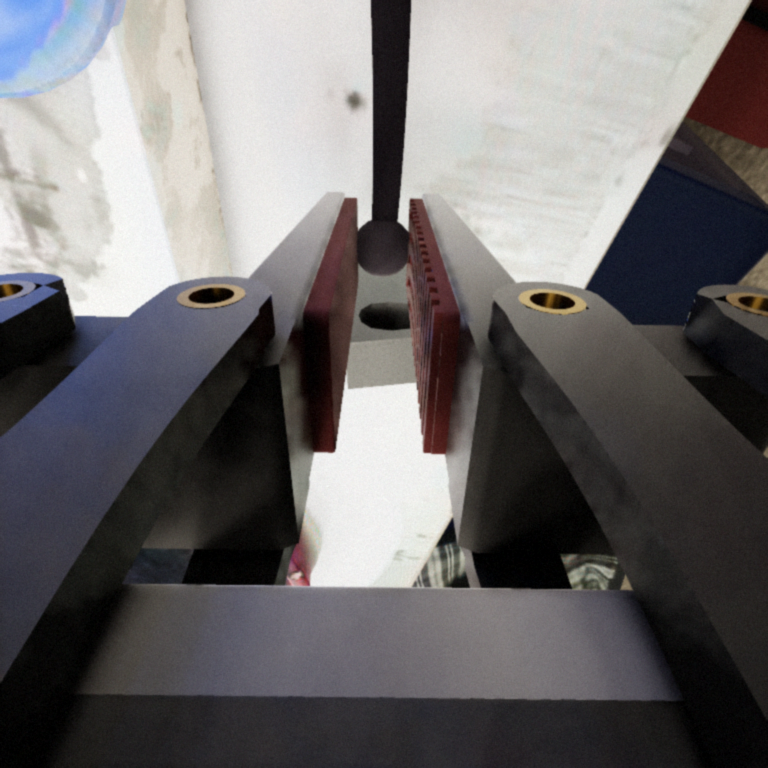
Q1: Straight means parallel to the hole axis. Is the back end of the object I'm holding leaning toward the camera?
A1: No.

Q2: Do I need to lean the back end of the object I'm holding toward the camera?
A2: Yes.

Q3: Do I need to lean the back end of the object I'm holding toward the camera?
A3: Yes.

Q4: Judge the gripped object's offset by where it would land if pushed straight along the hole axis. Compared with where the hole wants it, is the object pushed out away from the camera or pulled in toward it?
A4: Pulled in

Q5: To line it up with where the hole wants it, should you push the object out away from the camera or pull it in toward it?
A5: Push out

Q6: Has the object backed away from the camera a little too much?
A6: No

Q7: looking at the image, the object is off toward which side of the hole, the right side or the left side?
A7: the left side
